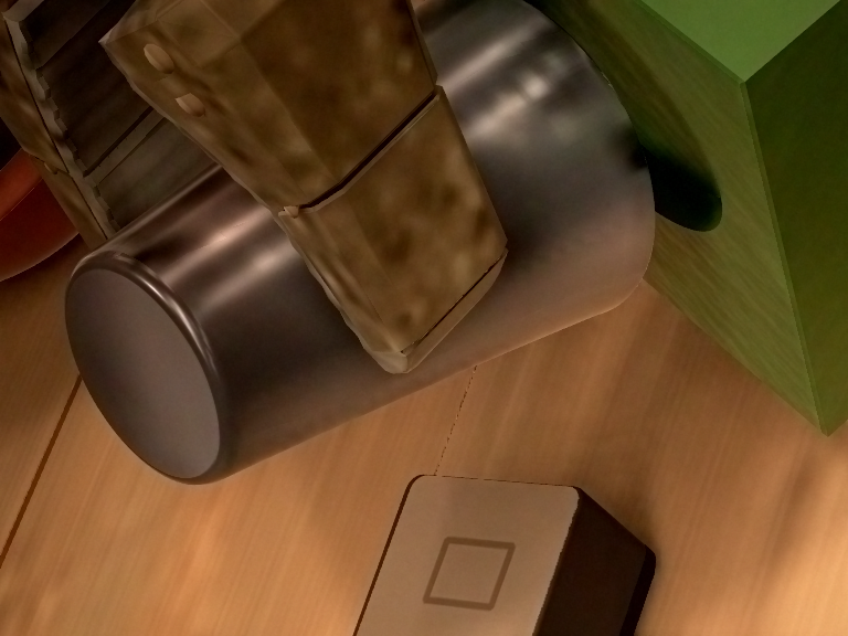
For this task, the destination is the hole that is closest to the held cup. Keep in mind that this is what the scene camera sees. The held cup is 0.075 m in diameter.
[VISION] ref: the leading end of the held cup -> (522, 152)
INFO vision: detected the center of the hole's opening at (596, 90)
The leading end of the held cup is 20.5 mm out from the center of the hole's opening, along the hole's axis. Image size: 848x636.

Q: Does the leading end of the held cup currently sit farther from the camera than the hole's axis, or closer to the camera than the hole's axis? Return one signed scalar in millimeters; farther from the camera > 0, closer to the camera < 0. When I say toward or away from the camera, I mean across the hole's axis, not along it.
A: +1
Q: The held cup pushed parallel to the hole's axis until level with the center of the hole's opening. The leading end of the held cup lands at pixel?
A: (595, 91)
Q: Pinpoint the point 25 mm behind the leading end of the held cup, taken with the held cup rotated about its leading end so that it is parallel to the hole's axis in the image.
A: (432, 228)
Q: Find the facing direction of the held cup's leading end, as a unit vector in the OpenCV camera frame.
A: [0.71, -0.44, 0.55]
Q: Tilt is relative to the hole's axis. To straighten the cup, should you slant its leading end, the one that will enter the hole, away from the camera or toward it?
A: toward
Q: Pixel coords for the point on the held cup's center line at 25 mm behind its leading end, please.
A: (436, 202)
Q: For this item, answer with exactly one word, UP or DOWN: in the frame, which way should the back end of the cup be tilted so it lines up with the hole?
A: DOWN
